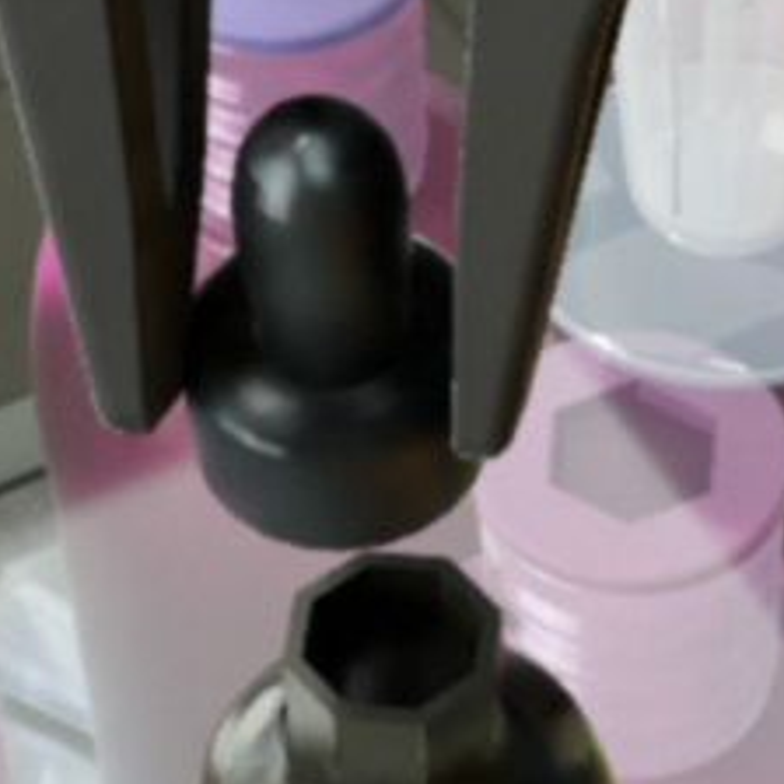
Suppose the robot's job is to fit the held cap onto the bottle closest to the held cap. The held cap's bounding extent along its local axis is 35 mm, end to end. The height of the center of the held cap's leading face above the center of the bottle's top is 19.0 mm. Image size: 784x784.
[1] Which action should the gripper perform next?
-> Tilt the held cap's tail end 6° farther from the camera, pivoting on its bottom. Move the held cap 2.6 mm right and 4.8 mm closer to the camera. Then guide it straight on.
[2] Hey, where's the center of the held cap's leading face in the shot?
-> [343, 431]
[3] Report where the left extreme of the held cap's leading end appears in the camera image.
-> [192, 442]
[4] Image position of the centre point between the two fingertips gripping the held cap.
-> [315, 426]
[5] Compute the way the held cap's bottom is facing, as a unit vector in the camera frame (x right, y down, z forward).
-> [-0.01, 0.52, 0.85]
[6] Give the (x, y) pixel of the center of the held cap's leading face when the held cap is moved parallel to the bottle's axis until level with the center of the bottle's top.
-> [355, 589]
